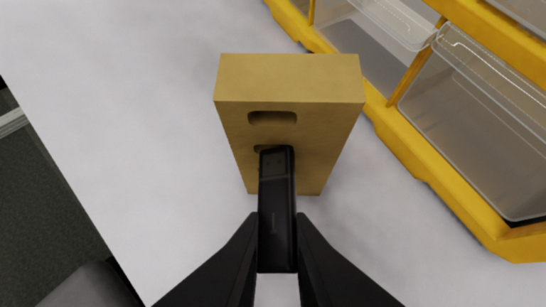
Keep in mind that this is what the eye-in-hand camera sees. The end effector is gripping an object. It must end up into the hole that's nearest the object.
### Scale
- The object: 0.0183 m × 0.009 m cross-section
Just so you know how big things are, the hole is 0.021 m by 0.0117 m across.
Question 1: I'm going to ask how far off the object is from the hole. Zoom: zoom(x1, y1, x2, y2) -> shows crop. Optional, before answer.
zoom(180, 70, 390, 280)
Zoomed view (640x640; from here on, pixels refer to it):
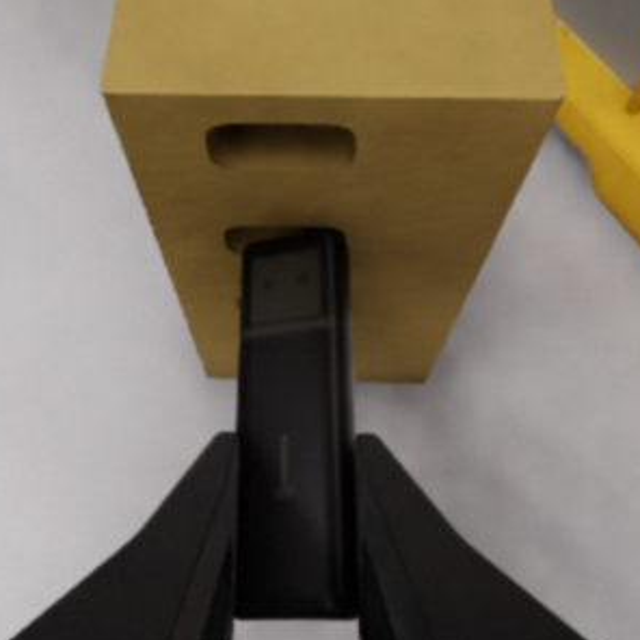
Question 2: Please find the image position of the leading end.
(295, 244)
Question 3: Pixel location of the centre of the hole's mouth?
(285, 242)
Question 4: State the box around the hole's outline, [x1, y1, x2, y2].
[224, 225, 345, 257]
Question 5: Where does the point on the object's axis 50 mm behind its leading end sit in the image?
(295, 554)
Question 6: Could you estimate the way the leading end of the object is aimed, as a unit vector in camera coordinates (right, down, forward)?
[0.01, -0.89, 0.46]
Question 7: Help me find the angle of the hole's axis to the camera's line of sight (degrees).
62.7°
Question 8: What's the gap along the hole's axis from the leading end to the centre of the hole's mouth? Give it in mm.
0.5 mm
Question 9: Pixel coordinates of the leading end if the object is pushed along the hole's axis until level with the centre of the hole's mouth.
(295, 241)
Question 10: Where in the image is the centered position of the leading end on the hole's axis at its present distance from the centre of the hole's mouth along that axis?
(285, 244)
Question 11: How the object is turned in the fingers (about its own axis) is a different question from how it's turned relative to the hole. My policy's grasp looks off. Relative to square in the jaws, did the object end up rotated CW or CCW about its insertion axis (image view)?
CCW
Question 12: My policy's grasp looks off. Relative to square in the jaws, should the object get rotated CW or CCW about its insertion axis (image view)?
CW
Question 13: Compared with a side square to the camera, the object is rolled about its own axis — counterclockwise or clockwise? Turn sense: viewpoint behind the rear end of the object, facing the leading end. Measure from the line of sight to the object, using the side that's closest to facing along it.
counterclockwise
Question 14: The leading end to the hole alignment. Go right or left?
left
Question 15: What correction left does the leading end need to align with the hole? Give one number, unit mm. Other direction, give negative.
+1.7
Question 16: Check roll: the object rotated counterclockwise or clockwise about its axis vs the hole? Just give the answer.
counterclockwise
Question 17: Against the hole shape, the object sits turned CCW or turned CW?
CCW
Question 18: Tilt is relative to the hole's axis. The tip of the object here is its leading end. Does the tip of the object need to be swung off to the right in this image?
Yes.
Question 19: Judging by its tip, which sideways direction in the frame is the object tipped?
Left
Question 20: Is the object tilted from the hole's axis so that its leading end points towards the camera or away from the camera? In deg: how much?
away, 0.7°
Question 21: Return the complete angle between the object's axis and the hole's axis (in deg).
1.7°
